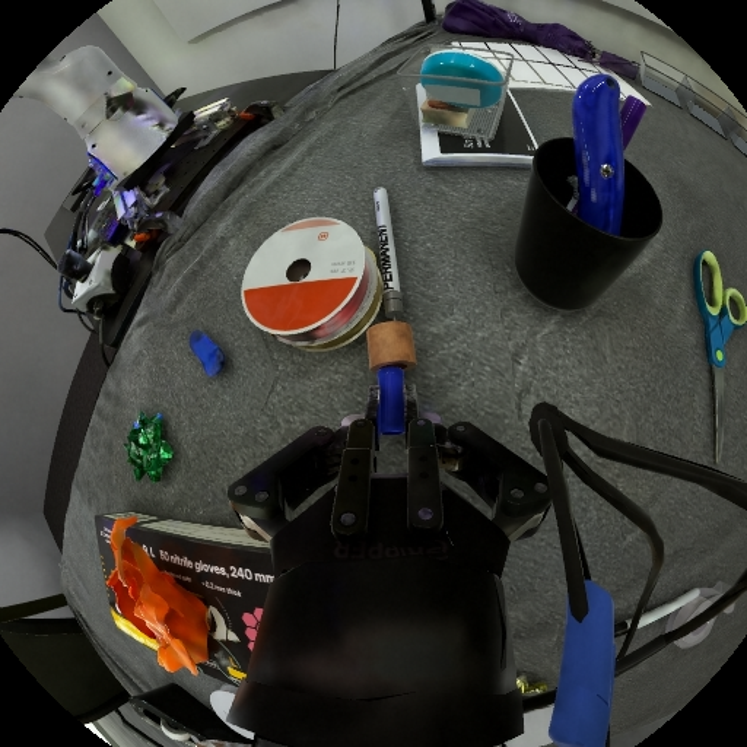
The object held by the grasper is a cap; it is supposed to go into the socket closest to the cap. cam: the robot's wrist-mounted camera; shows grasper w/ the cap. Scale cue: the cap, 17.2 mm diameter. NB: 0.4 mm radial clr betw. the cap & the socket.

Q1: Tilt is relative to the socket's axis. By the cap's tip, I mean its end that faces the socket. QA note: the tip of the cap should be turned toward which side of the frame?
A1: Left

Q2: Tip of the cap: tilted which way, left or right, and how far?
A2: 4° to the right

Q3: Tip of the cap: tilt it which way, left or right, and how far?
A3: 4° to the left

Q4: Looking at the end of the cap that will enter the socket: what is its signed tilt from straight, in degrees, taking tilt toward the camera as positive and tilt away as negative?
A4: -5°

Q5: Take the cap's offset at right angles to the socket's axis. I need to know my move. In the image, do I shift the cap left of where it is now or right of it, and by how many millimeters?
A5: Right of it, 2 mm

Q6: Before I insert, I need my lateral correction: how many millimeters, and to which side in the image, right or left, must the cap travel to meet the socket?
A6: 2 mm, right
